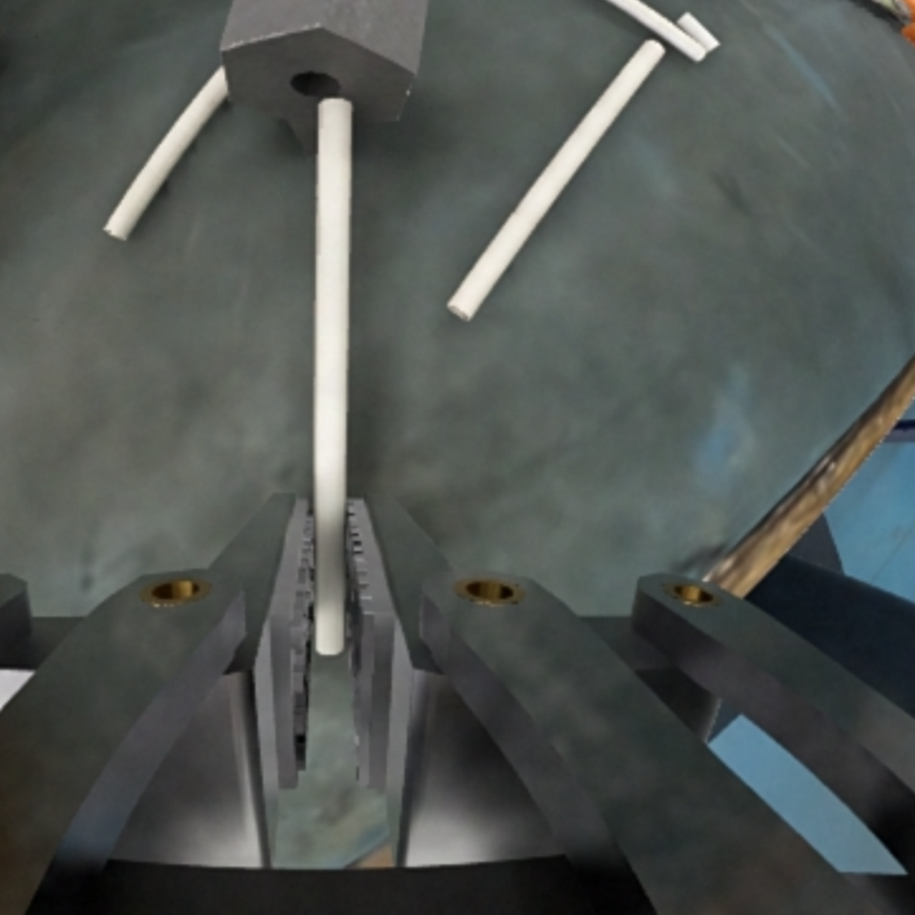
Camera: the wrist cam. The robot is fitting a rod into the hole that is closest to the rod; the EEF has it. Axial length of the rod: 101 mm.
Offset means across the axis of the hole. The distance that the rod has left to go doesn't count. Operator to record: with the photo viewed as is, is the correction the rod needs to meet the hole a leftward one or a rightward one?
Leftward
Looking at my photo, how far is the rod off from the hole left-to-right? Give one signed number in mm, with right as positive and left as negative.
+4 mm
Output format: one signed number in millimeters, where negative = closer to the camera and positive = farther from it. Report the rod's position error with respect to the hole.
3
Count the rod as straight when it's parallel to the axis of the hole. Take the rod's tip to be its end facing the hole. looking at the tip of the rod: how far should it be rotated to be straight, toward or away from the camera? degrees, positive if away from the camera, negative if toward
+7°
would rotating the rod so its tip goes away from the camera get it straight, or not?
yes
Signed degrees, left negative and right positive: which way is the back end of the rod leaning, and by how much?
+8°
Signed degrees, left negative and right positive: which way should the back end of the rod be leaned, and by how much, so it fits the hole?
-8°
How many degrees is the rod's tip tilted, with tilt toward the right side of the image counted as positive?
-8°
